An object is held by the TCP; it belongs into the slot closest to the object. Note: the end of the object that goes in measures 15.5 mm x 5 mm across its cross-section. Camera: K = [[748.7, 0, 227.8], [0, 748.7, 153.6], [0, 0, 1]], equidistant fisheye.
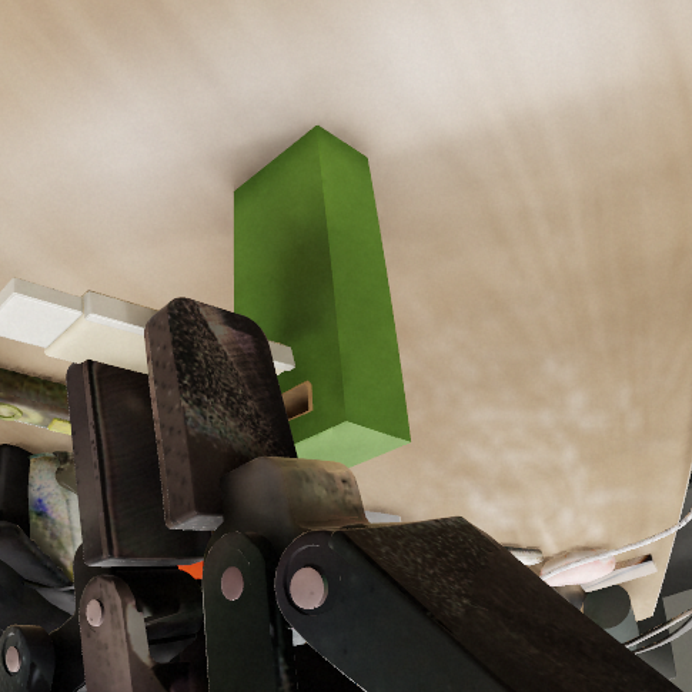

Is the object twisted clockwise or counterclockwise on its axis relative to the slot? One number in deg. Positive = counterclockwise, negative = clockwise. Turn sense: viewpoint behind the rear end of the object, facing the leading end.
+6

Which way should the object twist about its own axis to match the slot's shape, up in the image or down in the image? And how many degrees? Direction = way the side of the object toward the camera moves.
6 degrees down

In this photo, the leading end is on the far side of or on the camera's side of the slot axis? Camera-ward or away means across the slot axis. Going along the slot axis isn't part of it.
Camera's side

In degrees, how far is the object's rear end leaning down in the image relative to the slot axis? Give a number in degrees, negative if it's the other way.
+7

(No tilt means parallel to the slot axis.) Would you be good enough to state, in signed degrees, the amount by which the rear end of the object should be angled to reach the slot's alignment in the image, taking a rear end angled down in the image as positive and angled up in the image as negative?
-7°

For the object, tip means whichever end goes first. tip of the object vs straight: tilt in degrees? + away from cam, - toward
+5°

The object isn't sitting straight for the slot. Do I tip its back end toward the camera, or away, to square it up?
Away

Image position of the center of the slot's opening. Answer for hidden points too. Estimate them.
(278, 410)

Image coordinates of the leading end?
(266, 373)

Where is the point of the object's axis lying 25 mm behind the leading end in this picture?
(159, 349)

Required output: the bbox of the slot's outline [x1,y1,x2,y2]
[251, 384, 308, 432]

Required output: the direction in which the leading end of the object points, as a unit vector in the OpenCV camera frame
[0.76, 0.34, 0.56]

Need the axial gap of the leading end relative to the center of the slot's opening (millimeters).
6.8

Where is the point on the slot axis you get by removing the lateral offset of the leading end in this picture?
(252, 401)

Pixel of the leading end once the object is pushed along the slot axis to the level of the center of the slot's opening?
(291, 383)

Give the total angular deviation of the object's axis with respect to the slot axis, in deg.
8
